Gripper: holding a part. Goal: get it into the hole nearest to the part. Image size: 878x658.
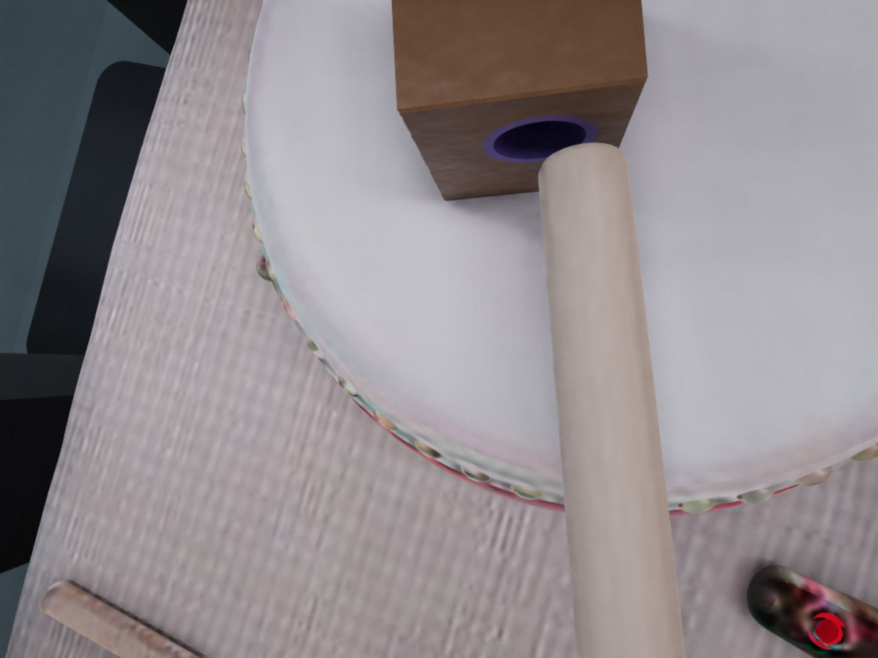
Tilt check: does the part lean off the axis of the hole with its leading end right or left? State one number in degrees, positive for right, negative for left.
-1
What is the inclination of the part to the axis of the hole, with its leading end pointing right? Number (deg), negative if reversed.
-1
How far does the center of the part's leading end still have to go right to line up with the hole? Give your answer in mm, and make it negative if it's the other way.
-7.2
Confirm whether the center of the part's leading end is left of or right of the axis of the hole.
Right
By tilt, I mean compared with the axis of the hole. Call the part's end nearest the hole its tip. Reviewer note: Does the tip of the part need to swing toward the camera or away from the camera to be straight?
The tip needs to swing 7° toward the camera.
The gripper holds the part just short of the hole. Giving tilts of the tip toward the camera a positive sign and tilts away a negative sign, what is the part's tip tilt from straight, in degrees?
-7°
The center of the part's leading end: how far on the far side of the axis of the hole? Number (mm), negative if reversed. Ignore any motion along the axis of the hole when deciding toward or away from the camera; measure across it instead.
-0.8
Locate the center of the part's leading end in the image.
[581, 160]
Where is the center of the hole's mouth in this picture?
[539, 141]
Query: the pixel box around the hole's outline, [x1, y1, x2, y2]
[493, 121, 586, 158]
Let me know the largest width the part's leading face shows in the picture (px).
88 px
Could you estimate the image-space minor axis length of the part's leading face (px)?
40 px
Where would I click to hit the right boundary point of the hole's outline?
[586, 134]
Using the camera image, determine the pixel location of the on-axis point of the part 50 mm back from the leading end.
[609, 442]
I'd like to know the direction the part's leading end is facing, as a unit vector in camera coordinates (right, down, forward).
[-0.04, -0.98, 0.20]
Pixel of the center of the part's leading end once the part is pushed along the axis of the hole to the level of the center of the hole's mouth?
[579, 133]
